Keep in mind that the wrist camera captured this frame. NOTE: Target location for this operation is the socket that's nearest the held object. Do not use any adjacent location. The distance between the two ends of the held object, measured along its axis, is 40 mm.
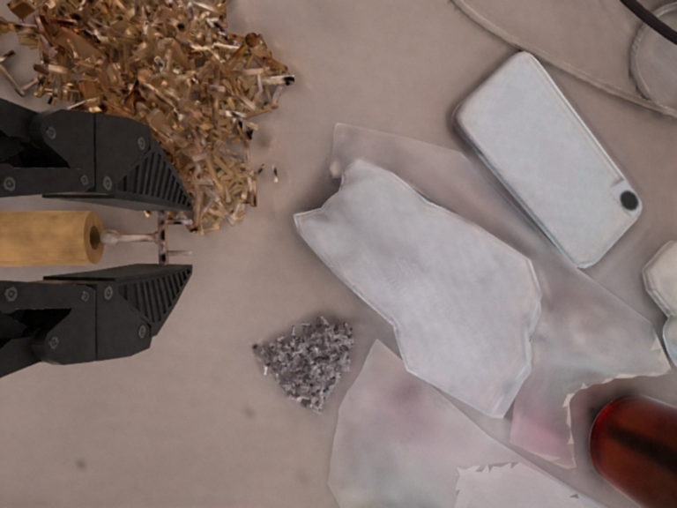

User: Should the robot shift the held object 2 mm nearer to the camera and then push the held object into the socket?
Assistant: Not yet. That move goes the wrong way. Shift the held object 2 mm further from the camera. Then slide it straight in.
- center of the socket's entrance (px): [94, 237]
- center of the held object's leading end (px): [102, 238]
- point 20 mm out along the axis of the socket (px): [140, 237]
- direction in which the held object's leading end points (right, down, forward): [-0.99, 0.02, -0.17]
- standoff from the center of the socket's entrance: 4 mm
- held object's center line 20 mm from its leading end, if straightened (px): [147, 237]
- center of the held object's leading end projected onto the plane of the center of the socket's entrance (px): [93, 238]
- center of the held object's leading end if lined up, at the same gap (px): [103, 237]
